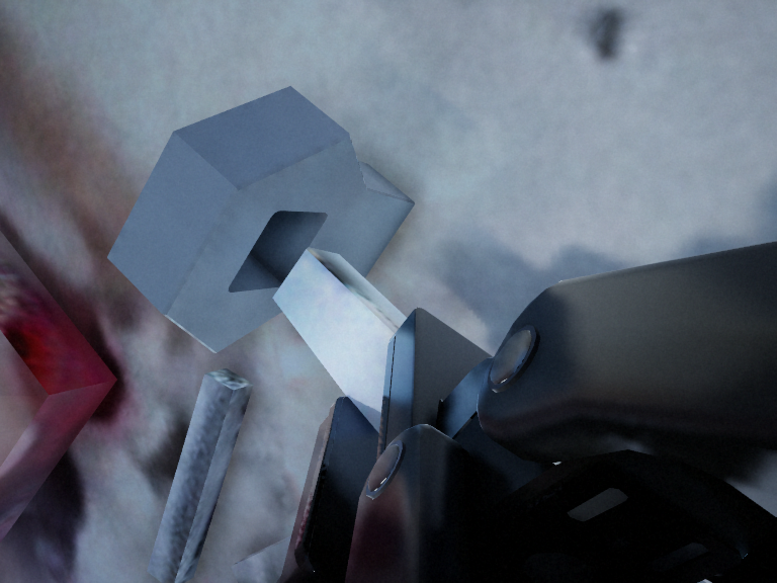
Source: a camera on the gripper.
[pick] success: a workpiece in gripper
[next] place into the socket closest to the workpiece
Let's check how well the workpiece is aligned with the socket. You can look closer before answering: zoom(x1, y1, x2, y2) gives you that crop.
zoom(130, 130, 450, 450)
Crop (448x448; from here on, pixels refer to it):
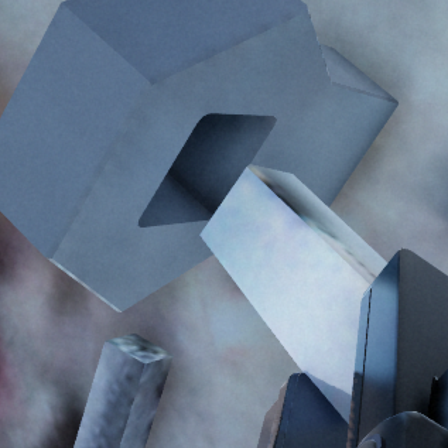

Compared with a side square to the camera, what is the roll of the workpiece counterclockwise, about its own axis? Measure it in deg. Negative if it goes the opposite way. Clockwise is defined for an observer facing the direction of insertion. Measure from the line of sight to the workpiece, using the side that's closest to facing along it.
20

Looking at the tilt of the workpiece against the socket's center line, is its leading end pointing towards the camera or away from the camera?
Away

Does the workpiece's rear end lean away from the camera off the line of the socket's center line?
No

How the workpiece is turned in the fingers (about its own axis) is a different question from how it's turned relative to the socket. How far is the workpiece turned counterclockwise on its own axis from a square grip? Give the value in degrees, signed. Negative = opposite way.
-6

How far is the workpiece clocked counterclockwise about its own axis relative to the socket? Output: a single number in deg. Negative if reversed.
-6

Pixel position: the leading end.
(245, 201)

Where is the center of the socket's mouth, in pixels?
(209, 170)

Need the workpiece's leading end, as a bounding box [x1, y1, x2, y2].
[191, 162, 296, 236]

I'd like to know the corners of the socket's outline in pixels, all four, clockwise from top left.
(203, 112), (280, 116), (215, 219), (133, 228)

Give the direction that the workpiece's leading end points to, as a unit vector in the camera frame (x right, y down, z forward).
[-0.64, -0.67, 0.37]

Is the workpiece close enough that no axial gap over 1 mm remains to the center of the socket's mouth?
No

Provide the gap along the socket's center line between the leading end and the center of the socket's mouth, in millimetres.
6 mm

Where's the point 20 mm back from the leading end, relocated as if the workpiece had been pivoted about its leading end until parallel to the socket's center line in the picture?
(362, 308)

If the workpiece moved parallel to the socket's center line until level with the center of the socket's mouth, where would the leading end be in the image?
(210, 169)
